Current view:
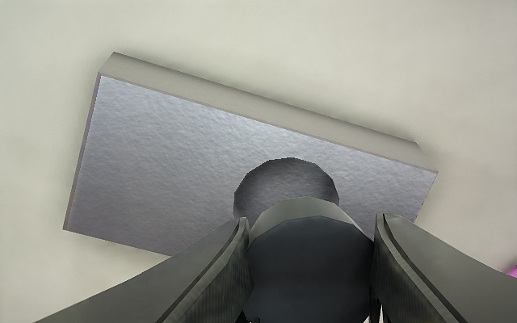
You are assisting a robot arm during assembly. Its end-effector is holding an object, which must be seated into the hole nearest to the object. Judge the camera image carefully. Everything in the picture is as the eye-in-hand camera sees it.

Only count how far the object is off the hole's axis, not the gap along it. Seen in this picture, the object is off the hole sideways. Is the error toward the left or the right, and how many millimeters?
Toward the right, 2 mm

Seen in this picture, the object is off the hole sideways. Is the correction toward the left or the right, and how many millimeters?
Toward the left, 2 mm

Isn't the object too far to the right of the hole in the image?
Yes

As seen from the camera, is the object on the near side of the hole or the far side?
near

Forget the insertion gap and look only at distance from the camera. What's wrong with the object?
Too close to the camera.

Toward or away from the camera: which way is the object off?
Toward the camera
